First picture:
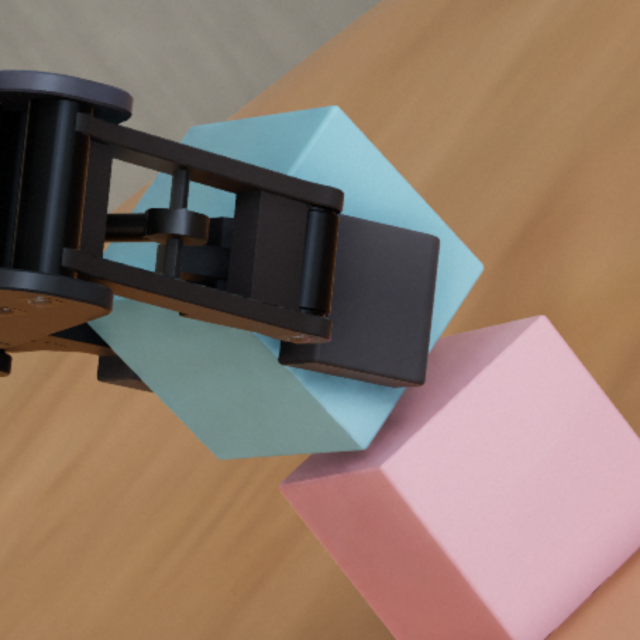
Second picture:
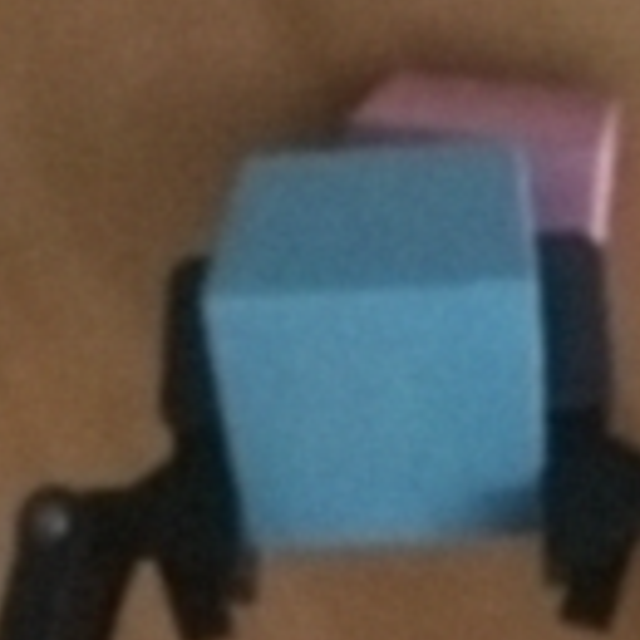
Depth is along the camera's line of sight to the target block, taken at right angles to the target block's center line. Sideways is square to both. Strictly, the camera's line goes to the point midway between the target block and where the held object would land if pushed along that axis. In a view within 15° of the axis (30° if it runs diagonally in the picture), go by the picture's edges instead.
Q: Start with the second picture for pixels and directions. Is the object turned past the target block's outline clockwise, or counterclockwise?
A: counterclockwise
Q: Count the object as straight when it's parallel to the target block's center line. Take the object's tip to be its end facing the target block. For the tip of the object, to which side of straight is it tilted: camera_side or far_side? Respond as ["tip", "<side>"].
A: ["tip", "camera_side"]
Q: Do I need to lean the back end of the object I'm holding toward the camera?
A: Yes.
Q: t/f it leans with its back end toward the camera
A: false
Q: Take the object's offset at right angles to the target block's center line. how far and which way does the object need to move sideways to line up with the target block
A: 6 mm right
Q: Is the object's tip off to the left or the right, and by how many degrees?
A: The left, 14°
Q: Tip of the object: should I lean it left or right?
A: Right.
